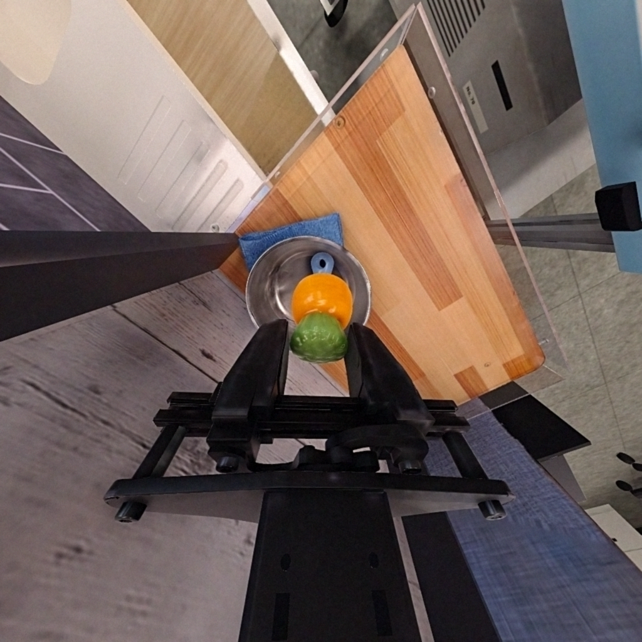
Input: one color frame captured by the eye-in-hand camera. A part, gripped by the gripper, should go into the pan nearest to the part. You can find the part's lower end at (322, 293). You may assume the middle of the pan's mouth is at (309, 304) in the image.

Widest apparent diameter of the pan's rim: 121 px
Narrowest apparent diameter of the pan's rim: 112 px
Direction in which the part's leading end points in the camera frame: [0.03, -0.76, 0.65]
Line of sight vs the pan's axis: 21 degrees
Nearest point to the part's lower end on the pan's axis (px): (305, 322)
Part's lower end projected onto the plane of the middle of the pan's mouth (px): (322, 280)
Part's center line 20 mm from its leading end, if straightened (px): (322, 303)
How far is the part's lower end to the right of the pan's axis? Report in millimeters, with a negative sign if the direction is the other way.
9.1
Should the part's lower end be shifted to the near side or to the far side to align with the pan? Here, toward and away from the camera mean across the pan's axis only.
Far side
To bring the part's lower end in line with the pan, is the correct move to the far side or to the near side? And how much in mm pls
23.8 mm to the far side
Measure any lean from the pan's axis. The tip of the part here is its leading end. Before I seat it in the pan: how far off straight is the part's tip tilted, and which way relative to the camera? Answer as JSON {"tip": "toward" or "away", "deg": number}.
{"tip": "toward", "deg": 25}
